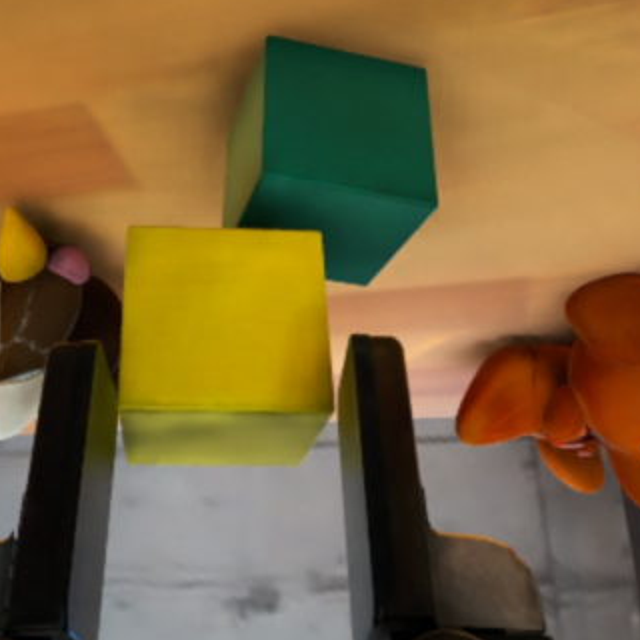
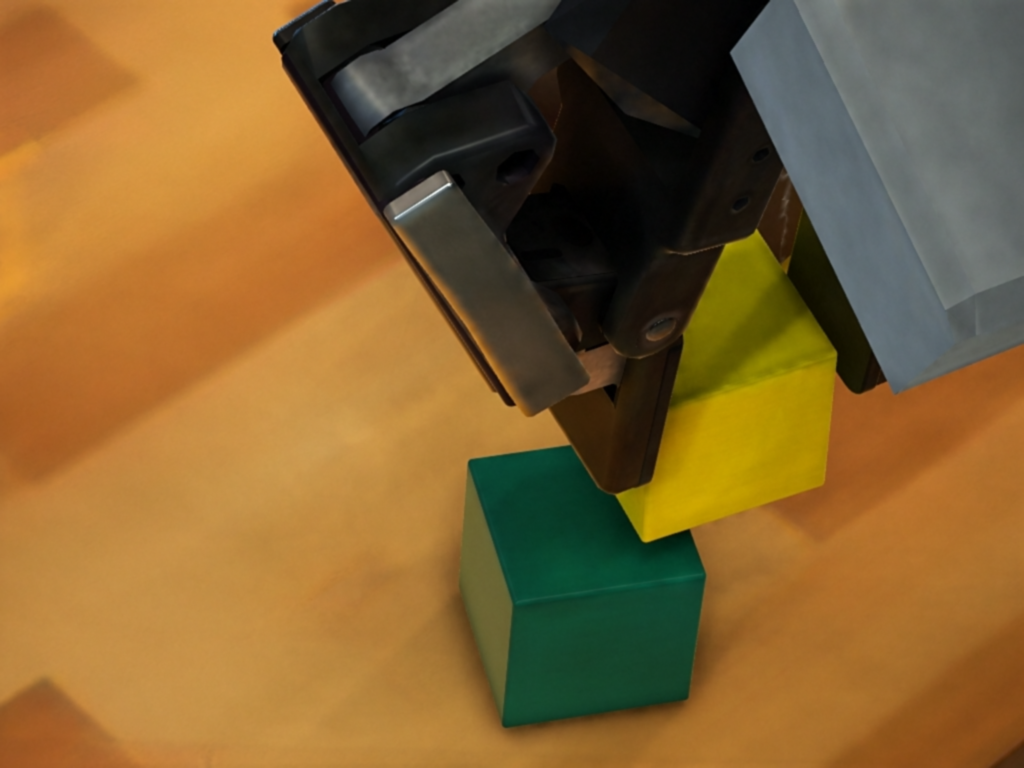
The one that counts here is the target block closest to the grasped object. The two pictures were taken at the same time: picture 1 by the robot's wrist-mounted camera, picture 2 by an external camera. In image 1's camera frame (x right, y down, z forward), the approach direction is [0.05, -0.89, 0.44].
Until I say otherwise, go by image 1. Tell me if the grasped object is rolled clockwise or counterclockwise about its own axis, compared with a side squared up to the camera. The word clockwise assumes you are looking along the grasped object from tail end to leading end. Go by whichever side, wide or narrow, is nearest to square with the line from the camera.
clockwise
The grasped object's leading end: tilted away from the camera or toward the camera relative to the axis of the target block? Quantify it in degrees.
0 deg
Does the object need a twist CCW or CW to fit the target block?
It needs a 9° twist CW.
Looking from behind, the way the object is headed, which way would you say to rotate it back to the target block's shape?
Clockwise.
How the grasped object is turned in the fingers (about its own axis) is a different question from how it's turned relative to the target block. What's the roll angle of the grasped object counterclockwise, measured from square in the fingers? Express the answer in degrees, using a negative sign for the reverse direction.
-6
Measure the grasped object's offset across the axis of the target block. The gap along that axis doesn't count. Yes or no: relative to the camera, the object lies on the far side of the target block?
No
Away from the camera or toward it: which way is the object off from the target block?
toward
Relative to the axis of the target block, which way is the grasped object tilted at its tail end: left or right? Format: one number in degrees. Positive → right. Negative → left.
3
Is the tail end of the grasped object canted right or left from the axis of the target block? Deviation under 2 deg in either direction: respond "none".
right
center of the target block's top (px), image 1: (321,238)
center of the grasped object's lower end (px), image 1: (218,272)
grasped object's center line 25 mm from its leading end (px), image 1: (220,417)
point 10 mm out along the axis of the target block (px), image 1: (321,290)
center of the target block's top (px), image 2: (585,515)
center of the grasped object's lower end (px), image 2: (693,446)
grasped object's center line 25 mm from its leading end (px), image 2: (700,330)
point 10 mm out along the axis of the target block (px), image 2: (590,469)
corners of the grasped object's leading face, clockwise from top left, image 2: (562,407), (740,351), (825,486), (643,545)
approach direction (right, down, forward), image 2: [-0.06, 0.69, 0.72]
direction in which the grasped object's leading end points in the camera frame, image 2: [-0.01, 0.67, 0.74]
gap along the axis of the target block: 0.008 m
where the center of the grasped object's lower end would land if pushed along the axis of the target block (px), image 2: (688,482)
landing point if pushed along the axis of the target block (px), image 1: (221,232)
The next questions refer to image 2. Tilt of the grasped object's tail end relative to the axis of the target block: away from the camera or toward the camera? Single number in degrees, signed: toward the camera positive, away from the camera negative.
2
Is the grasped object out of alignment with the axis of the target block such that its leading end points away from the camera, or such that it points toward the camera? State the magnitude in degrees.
away, 2 deg
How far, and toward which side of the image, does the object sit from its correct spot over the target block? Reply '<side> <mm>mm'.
right 14mm
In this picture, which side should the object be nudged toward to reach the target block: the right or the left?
It should be nudged toward the left.
